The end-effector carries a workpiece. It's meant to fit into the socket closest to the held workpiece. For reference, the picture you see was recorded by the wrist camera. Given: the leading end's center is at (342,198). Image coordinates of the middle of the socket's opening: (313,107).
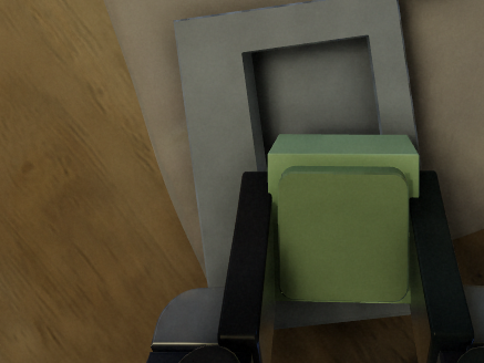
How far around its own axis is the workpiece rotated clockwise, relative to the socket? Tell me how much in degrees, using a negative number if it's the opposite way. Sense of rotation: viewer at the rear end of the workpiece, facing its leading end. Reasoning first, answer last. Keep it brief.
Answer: Across its leading end, its midline runs from (279,197) to (407,199)
Matched to the socket, that would run from (279,205) to (407,190)
So it's rolled about 8° clockwise
Answer: 8

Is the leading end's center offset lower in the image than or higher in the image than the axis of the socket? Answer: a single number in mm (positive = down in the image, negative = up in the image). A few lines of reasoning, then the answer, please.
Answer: Leading end at (342,198), socket at (313,107)
Gap along the axis ≈ 4.4 mm
Pushed straight in, it lands at (343,193)
Its miss has a component of 85.5 px down in the image
Scale that way ≈ 3.91 px/mm
Offset = 85.5 / 3.91 = 21.9 mm
Answer: 21.9

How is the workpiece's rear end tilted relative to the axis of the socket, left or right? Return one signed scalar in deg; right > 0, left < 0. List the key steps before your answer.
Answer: Leading end at (342,198)
20 mm back along its center line: (342,229)
If it were straight, that would be at (342,224)
The difference has a component of 0.2 px right
At about 4.79 px/mm, that's 0.2 / 4.79 = 0.0 mm
Its rear end leans asin(0.0 / 20) = 0° that way
Answer: 0

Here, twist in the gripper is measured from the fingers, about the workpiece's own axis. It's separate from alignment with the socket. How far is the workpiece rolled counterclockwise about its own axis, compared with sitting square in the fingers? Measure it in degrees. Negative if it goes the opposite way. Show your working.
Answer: Across its leading end, its midline runs from (279,197) to (407,199)
Square in the fingers, that would run from (279,198) to (407,197)
So it's rolled about 1° clockwise
Answer: -1

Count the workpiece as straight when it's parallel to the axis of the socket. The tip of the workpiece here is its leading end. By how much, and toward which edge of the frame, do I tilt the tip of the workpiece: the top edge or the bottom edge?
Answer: 3° toward the bottom edge

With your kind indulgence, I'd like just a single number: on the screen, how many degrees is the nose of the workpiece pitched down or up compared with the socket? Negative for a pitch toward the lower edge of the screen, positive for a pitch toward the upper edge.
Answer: +3°

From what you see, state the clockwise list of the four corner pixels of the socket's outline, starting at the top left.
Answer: (241,52), (368,34), (386,164), (258,180)

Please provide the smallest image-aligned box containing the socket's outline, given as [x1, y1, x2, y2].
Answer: [241, 34, 386, 180]
